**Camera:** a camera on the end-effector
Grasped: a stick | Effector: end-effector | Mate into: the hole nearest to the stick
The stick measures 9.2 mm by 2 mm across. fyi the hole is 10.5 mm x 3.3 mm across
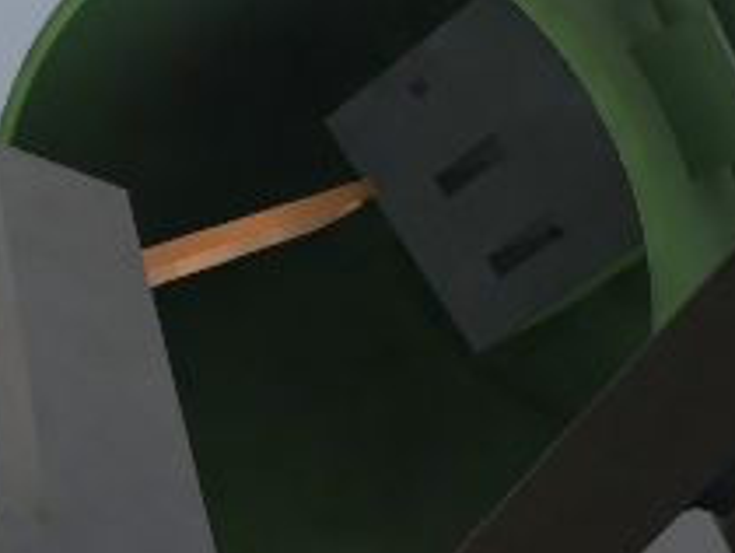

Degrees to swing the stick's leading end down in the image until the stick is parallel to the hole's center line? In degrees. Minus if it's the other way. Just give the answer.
1
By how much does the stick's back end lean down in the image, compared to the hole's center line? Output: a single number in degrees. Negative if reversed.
1
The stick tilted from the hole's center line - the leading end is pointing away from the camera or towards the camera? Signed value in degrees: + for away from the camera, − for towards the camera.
-1
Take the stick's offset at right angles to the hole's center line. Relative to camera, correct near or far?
Near
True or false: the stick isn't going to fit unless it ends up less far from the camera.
True
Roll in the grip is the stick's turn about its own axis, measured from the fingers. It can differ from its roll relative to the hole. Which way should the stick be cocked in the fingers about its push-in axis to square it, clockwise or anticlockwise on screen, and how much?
anticlockwise, 20°
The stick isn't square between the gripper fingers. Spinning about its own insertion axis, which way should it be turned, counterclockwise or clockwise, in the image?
counterclockwise
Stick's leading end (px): (349, 201)
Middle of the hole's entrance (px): (470, 165)
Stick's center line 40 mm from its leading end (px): (148, 268)
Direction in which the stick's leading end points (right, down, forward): [0.53, -0.17, 0.83]
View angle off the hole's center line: 26°
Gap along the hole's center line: 25.1 mm
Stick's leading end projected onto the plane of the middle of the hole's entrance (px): (444, 172)
